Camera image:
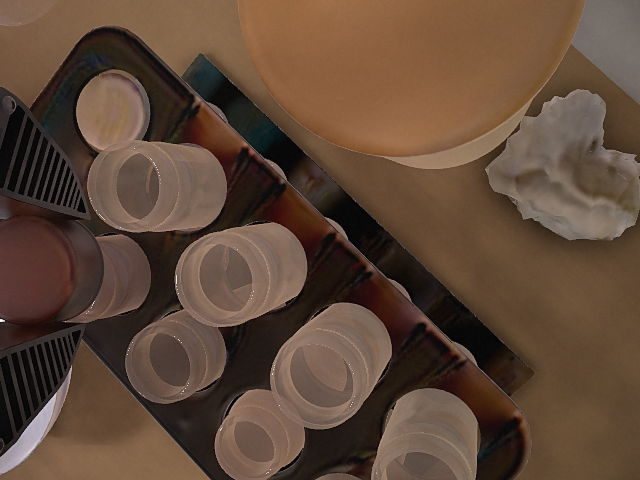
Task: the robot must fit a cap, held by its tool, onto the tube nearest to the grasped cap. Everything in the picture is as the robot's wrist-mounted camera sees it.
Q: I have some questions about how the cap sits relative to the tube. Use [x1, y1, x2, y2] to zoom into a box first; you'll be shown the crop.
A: [0, 150, 260, 410]
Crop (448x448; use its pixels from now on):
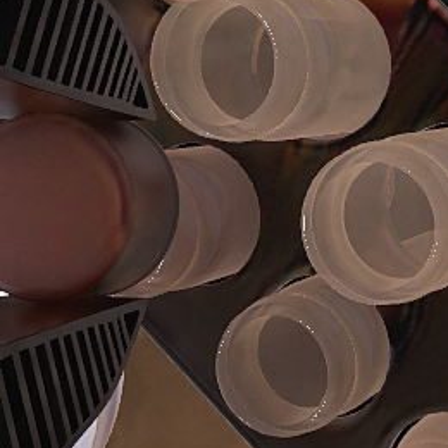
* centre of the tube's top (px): (112, 232)
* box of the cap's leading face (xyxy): [8, 112, 181, 296]
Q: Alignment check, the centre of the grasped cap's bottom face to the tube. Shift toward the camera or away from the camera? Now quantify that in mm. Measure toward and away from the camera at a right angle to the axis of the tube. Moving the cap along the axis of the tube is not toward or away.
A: away, 13 mm
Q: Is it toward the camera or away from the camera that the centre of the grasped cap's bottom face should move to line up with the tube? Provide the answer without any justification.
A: away
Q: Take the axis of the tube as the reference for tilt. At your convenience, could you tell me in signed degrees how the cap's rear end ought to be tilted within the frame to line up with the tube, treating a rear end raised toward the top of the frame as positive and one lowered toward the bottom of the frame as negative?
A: -4°
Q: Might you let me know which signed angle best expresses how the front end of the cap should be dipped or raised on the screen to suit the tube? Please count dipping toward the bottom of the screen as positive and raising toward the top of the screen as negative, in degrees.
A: -4°
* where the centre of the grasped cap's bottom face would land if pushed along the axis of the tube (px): (165, 191)
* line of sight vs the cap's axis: 30°
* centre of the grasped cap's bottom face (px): (93, 204)
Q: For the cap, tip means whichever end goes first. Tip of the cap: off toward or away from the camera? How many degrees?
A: Away, 8°
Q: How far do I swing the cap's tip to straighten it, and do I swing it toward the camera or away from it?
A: 8°, toward the camera
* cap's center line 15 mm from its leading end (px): (40, 207)
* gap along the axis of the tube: 20 mm
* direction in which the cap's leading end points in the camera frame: [0.12, 0.02, 0.99]
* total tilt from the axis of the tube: 9°
